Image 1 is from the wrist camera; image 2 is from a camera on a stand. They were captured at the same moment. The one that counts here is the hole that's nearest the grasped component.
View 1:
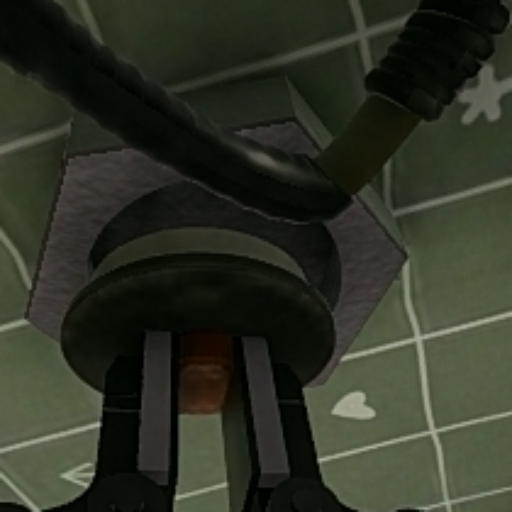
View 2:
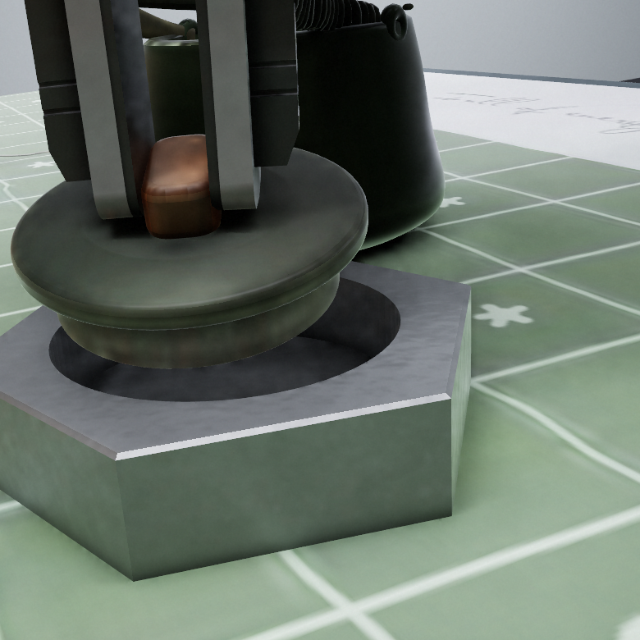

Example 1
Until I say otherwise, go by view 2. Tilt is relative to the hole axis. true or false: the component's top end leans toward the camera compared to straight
true
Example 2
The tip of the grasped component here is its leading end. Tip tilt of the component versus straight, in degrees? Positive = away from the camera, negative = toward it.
+13.0°
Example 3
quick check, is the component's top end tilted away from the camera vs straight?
no
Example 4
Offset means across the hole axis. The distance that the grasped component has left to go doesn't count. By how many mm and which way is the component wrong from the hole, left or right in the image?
3.8 mm left
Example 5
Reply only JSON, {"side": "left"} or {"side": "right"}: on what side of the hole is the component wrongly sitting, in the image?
{"side": "left"}
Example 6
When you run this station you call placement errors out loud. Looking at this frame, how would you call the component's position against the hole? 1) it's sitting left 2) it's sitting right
1
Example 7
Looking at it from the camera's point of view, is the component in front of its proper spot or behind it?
behind
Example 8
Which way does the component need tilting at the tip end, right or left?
Left
